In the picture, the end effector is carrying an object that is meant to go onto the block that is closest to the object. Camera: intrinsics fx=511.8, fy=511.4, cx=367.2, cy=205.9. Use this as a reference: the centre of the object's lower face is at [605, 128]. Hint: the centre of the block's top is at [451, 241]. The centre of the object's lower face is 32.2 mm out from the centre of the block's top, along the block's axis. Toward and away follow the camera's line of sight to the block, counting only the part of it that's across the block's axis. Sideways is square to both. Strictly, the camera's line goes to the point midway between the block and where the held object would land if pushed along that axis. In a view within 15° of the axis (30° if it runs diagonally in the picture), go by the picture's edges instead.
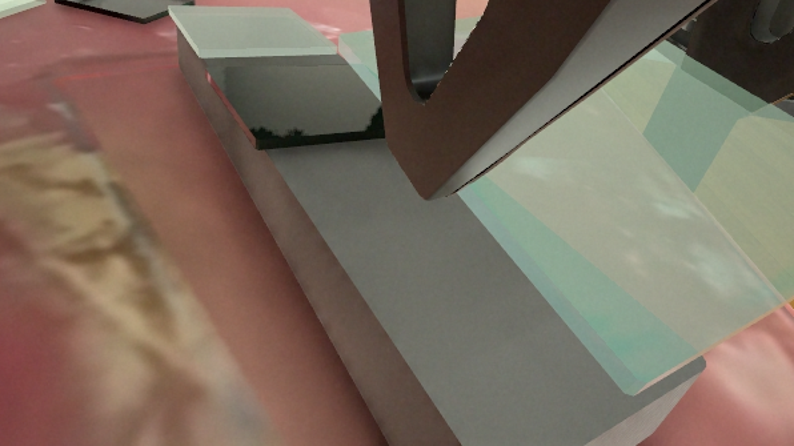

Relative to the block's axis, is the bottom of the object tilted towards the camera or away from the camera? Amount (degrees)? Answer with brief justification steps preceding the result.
If it were straight, the object would be seen about 71° from end-on
It's seen about 61° from end-on
Its top leans 71 - 61 = 10° towards the camera, so its bottom points away from the camera
Answer: away, 10 degrees

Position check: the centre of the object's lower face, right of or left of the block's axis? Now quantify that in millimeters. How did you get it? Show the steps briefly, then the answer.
Bottom at [605, 128], block at [451, 241]
Gap along the axis ≈ 32.2 mm
Pushed straight on, it lands at [542, 268]
Its miss has a component of 94.4 px right
Scale that way ≈ 4.93 px/mm
Offset = 94.4 / 4.93 = 19.1 mm
Answer: right, 19.1 mm

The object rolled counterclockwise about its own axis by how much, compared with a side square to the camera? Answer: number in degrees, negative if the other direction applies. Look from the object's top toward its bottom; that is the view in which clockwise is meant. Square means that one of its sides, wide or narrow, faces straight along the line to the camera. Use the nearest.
-31
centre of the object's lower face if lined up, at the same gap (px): [494, 100]
